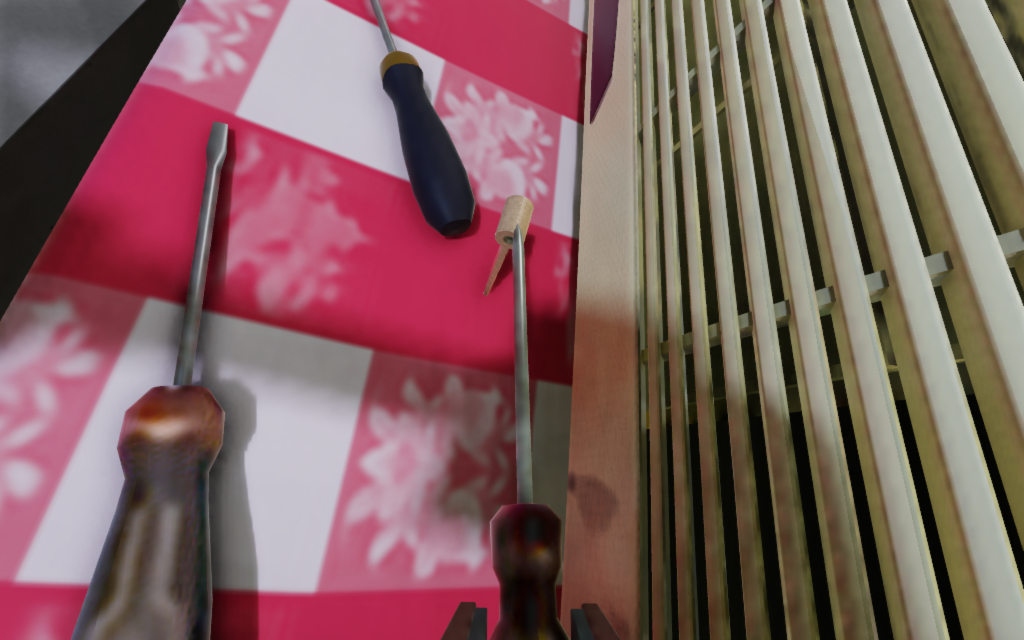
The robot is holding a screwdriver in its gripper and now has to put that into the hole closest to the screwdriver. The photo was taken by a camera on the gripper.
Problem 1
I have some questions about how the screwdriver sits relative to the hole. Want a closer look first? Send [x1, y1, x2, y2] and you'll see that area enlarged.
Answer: [470, 180, 570, 280]
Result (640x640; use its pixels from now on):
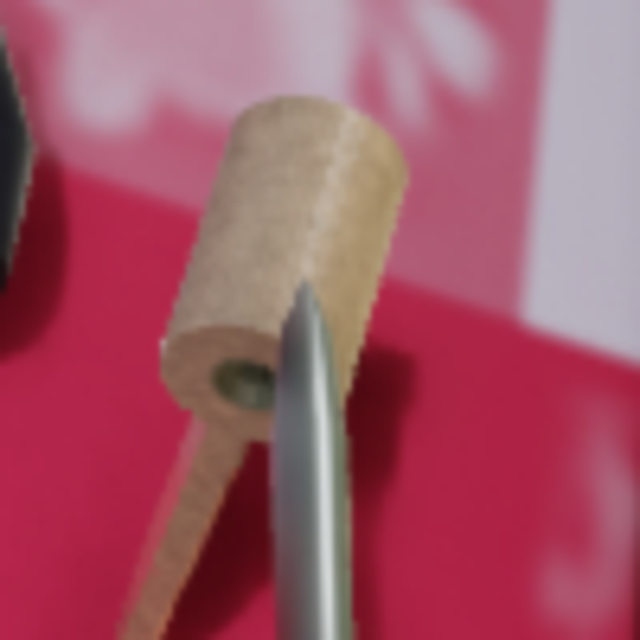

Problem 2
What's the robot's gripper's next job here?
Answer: Swing the screwdriver's back end 14.3 degrees left and 2.9 degrees to the far side, pivoting on its leading end. Move the screwdriver 1.5 mm left and 12.7 mm to the far side. Then guide it straight in.
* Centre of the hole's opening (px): [250, 385]
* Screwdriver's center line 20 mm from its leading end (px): [312, 552]

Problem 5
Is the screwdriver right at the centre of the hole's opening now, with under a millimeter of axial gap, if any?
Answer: Yes
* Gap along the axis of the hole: 0.2 mm
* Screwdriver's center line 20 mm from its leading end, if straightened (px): [227, 545]
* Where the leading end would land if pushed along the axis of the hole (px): [305, 279]
